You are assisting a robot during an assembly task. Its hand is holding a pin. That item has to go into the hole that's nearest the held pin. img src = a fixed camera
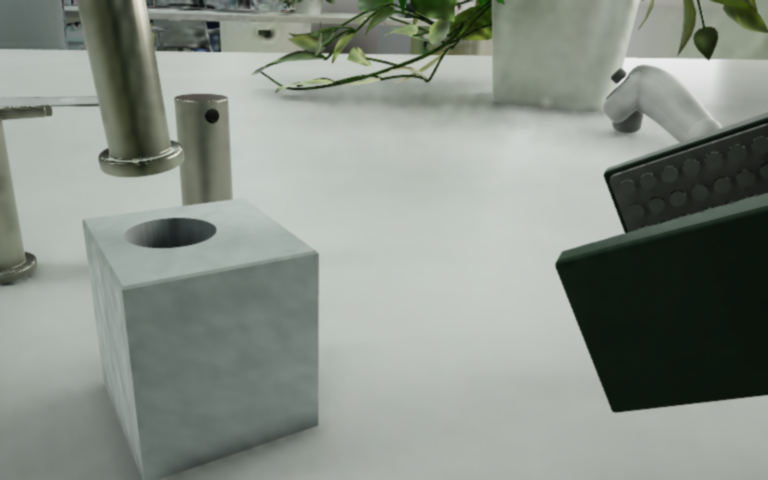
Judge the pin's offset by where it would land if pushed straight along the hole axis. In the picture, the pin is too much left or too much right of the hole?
Too much left
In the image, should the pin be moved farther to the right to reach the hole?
Yes
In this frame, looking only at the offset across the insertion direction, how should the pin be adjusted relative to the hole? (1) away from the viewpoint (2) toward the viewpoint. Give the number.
1
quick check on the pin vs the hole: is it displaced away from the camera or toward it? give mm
toward the camera, 1.4 mm
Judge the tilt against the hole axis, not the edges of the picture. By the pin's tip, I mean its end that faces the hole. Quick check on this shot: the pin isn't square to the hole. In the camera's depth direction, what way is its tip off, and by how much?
Away from the camera, 4°
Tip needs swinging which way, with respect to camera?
Toward the camera.
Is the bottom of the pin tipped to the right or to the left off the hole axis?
right
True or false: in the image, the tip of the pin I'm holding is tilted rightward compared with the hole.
True
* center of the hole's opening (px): (171, 232)
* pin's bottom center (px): (143, 164)
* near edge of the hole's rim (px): (173, 247)
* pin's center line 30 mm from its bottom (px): (117, 28)
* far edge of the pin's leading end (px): (142, 153)
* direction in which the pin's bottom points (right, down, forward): [0.02, 0.90, 0.43]
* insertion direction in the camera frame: [-0.04, 0.94, 0.35]
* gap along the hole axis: 17.4 mm
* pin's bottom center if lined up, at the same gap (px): (165, 162)
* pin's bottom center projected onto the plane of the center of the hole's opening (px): (150, 235)
